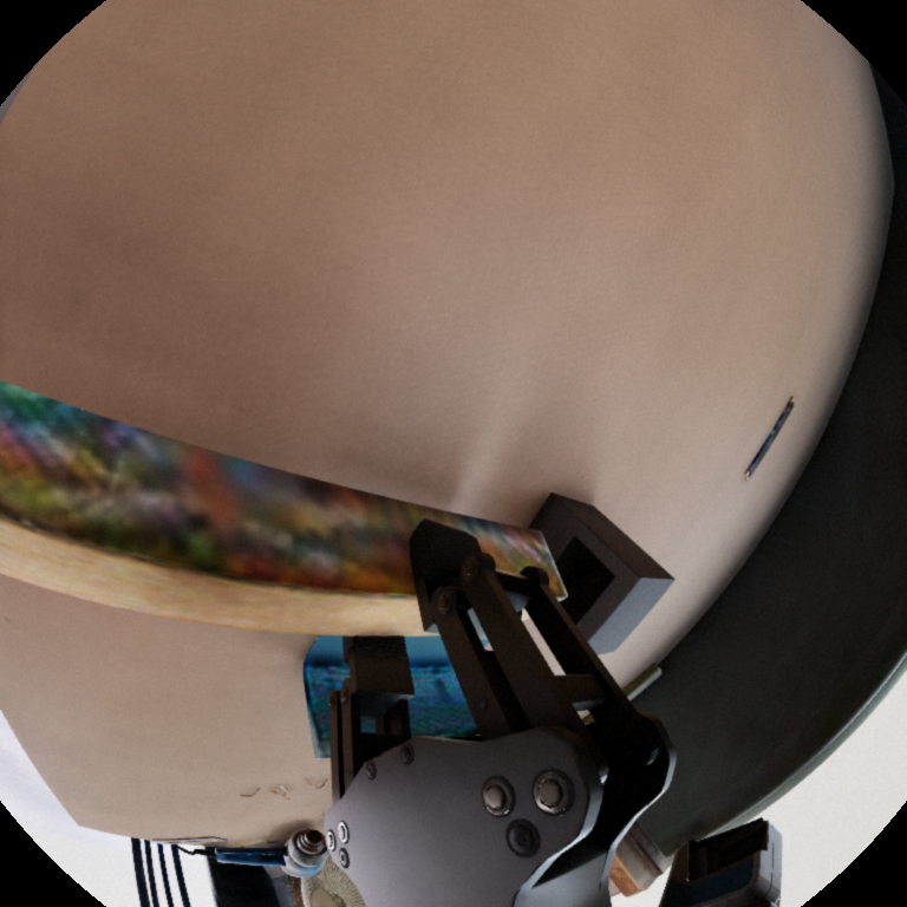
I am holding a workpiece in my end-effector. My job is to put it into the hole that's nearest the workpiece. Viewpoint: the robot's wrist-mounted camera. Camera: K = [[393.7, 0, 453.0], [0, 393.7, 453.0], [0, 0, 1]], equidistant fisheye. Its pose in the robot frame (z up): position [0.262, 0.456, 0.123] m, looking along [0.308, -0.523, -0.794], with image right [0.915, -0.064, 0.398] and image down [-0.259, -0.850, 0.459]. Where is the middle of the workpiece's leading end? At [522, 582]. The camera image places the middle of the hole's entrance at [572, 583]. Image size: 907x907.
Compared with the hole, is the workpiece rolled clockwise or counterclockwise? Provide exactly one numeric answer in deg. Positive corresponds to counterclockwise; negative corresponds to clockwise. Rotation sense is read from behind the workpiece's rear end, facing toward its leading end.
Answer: -21
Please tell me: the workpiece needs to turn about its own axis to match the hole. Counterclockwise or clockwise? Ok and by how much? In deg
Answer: 21 degrees counterclockwise
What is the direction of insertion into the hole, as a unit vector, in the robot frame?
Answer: [0.82, -0.57, 0.00]
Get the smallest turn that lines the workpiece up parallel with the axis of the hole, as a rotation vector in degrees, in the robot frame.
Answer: [-3, -4, 2]
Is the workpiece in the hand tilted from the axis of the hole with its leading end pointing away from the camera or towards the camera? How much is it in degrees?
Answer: 5 degrees away
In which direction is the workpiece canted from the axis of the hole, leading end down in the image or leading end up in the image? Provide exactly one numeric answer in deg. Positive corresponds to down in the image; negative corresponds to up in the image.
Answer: -1
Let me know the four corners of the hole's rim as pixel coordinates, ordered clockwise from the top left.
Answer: [574, 535], [615, 576], [569, 632], [535, 589]
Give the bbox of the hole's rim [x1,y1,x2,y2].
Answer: [535, 535, 615, 632]
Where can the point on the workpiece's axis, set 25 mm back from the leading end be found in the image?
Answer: [477, 580]
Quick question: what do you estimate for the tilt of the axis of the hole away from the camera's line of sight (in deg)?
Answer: 35
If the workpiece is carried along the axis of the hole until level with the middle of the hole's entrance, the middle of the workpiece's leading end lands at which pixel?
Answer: [571, 585]
